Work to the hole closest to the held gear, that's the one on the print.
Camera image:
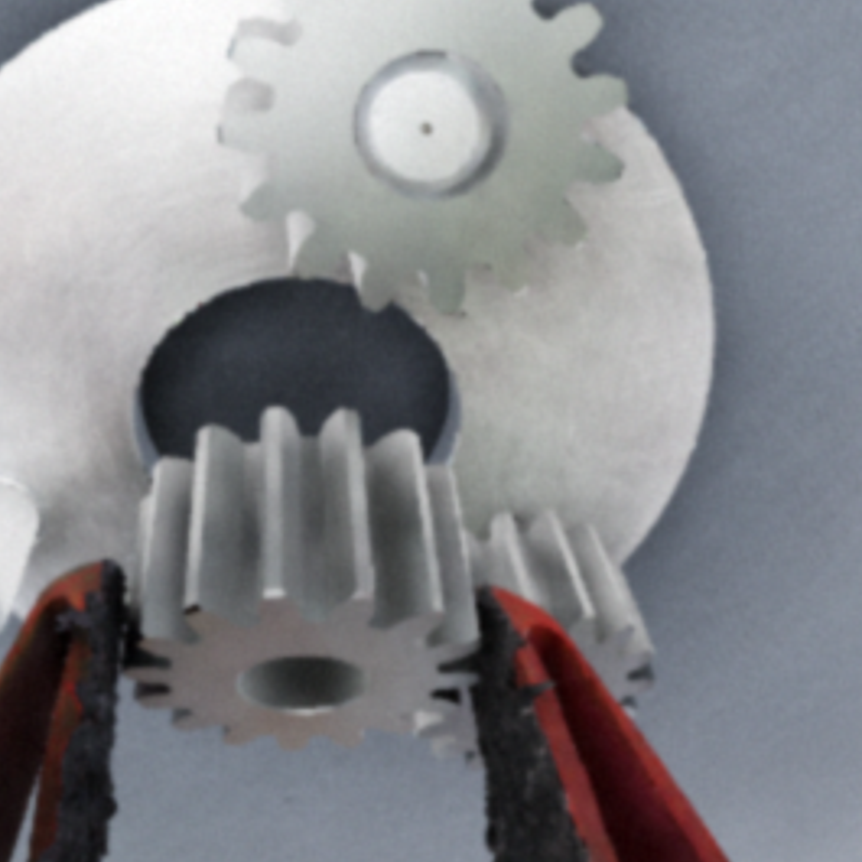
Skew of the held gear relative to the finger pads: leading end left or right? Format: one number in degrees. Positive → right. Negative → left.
0
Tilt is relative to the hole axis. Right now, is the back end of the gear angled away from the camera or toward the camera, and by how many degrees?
Away from the camera, 13 degrees
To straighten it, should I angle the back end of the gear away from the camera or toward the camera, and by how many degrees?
Toward the camera, 13 degrees
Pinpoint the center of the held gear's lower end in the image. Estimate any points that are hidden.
(300, 516)
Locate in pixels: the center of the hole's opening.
(297, 430)
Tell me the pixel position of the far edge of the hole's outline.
(301, 553)
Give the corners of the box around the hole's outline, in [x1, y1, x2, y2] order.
[134, 280, 458, 553]
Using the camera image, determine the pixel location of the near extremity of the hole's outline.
(289, 277)
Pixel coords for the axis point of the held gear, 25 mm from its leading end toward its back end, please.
(303, 685)
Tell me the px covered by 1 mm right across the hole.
6.5
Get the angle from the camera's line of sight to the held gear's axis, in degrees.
53°
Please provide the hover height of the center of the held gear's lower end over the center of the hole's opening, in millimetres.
20.6 mm
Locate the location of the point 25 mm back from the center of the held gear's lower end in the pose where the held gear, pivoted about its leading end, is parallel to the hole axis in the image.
(304, 658)
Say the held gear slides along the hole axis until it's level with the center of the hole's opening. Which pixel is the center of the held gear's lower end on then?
(297, 430)
